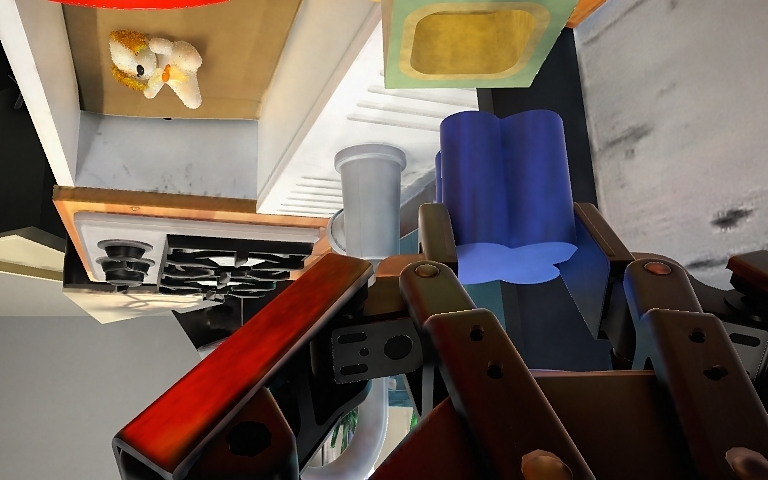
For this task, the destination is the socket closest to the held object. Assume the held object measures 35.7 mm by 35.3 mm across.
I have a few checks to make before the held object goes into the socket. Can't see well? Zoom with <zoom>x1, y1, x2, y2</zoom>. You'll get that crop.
<zoom>260, 0, 640, 380</zoom>
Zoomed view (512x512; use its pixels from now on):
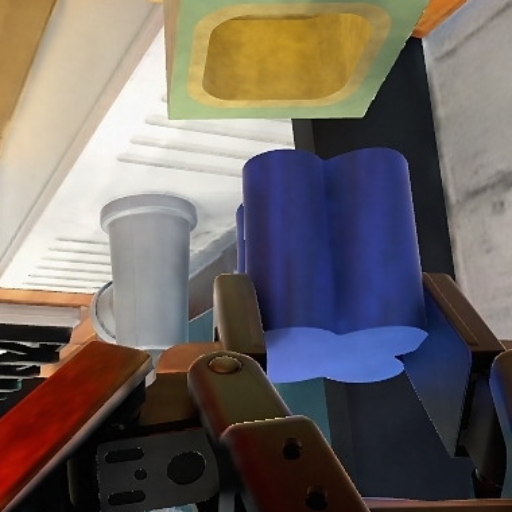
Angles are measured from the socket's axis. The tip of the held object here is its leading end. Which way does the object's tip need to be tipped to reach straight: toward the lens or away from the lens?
Toward the lens, by 8°.
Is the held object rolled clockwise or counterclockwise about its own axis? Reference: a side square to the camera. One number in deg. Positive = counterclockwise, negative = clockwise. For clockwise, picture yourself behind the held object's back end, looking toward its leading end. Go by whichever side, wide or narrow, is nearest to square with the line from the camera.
-11
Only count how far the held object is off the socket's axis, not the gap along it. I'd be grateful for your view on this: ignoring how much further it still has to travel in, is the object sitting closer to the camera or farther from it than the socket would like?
closer
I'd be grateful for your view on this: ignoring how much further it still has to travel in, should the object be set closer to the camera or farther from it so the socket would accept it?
farther
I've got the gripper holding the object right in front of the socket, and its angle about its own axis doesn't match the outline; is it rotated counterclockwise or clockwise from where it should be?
It's rotated 3° counterclockwise from where it should be.
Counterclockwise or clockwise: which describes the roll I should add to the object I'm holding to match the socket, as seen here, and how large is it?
Clockwise, 3°.
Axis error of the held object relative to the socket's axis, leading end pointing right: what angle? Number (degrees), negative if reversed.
0
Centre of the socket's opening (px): (282, 61)
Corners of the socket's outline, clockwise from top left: (213, 14), (382, 13), (339, 99), (199, 100)
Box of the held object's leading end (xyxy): [233, 146, 417, 230]
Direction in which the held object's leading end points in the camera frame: [0.00, -0.93, 0.37]
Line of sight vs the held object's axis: 60°
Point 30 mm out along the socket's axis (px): (291, 177)
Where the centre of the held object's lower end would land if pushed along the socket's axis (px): (305, 53)
